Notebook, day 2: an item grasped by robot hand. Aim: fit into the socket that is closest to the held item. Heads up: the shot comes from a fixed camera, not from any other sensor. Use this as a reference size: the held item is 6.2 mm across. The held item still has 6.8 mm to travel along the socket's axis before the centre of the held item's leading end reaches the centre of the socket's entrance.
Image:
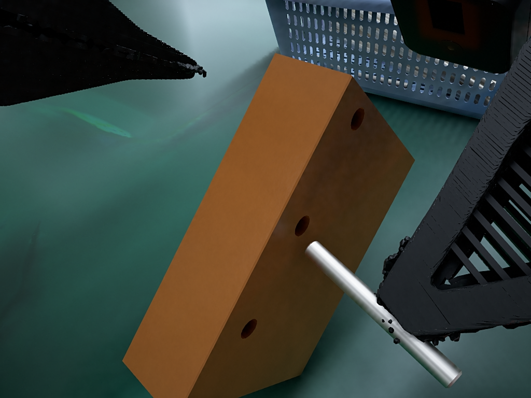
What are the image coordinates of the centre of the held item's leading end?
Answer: (310, 247)

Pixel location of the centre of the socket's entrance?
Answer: (302, 226)

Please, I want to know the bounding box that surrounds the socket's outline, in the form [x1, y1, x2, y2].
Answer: [294, 215, 309, 236]

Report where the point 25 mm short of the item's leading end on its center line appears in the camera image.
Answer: (367, 300)

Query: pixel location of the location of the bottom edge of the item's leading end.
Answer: (304, 254)

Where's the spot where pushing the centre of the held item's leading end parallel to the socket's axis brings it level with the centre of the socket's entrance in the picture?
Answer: (294, 237)

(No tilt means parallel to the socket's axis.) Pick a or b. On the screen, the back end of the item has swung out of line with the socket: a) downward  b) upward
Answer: a

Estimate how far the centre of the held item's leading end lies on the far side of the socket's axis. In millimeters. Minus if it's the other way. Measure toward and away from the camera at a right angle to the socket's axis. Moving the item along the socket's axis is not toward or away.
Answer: -0.5

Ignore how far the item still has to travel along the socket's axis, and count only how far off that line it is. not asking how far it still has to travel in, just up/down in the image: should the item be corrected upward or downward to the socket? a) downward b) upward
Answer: b

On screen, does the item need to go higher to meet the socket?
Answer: Yes

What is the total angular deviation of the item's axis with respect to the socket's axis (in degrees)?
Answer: 10.8
